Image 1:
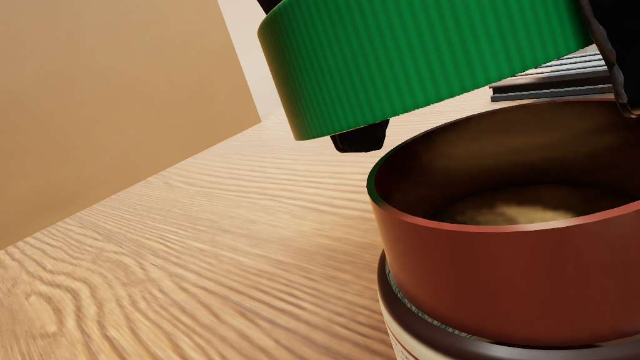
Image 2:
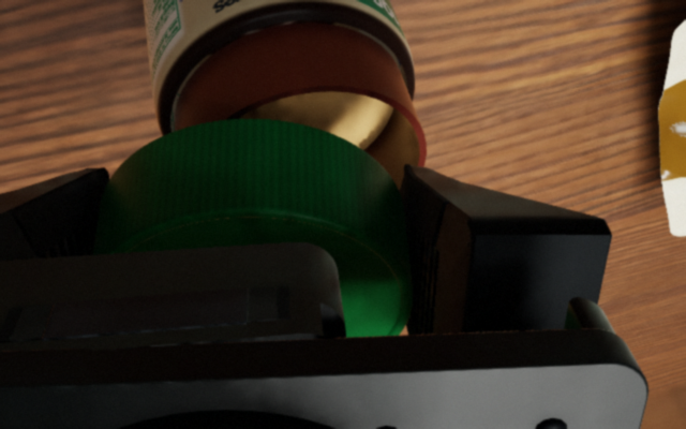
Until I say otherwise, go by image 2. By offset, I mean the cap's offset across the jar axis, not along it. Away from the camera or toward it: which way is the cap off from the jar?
toward
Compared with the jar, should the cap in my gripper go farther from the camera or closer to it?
It should go farther from the camera.
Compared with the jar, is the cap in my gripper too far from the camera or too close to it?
It's too close to the camera.
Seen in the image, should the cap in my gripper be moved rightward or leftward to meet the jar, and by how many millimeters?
Rightward, 15 mm
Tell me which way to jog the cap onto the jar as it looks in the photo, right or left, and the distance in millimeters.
Right, 15 millimeters
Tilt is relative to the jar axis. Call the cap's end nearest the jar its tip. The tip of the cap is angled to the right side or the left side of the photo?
It is angled to the right side.
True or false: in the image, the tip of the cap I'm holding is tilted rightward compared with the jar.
True
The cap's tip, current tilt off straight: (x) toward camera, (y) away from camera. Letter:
y
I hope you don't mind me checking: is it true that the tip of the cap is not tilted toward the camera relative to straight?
Yes
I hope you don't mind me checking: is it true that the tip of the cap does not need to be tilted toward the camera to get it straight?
No
